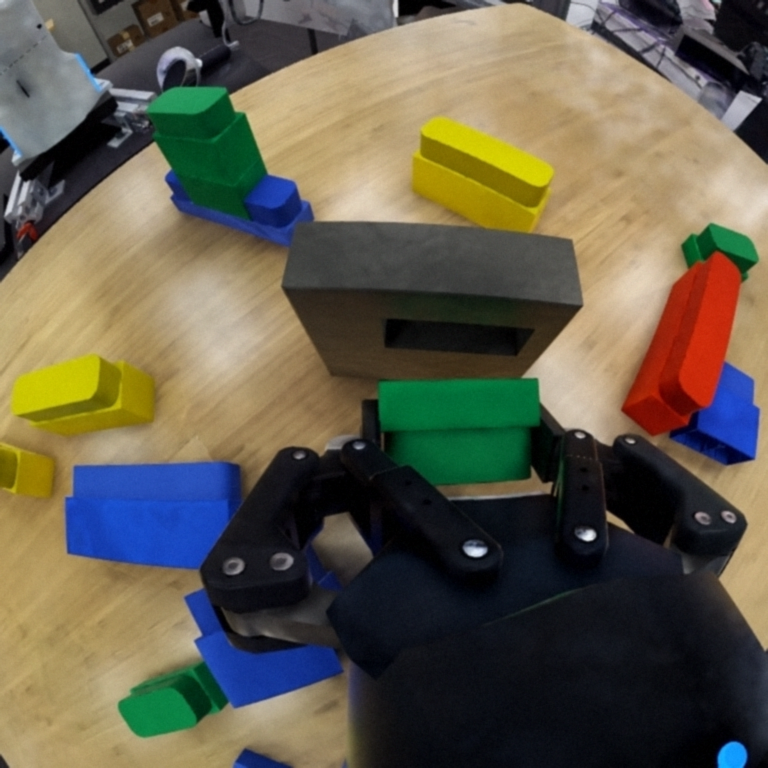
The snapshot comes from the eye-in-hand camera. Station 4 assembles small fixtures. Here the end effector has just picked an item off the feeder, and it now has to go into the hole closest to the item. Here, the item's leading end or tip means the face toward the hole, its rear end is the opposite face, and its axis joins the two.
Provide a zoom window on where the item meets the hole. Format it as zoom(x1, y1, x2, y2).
zoom(250, 230, 570, 550)
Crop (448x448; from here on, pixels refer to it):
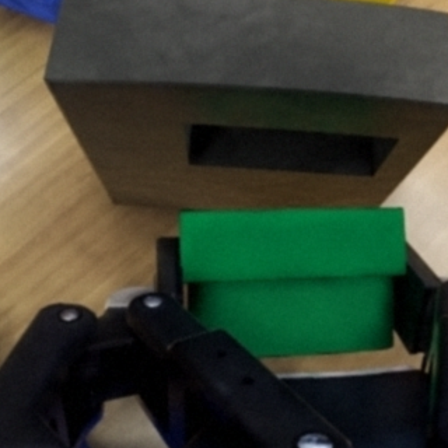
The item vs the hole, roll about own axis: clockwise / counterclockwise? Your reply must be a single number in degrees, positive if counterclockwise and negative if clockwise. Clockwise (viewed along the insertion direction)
-2.9
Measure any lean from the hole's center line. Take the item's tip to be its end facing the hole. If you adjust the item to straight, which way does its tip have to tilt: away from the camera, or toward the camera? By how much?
Away from the camera, 9.8 degrees
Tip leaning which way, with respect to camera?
Toward the camera.
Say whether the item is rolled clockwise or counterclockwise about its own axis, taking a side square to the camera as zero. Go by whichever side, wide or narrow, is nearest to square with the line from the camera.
Clockwise
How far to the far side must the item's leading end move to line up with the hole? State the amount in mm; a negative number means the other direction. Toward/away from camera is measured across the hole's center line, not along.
2.0
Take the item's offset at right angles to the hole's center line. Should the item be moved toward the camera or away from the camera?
away from the camera
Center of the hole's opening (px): x=287, y=152
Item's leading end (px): x=286, y=216
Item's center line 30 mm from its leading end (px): x=289, y=318
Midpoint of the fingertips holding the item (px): x=280, y=259
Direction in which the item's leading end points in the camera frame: [-0.02, -0.99, 0.13]
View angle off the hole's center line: 66.2°
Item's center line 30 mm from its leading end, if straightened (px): x=282, y=317
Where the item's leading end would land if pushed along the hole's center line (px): x=287, y=149
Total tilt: 10.6°
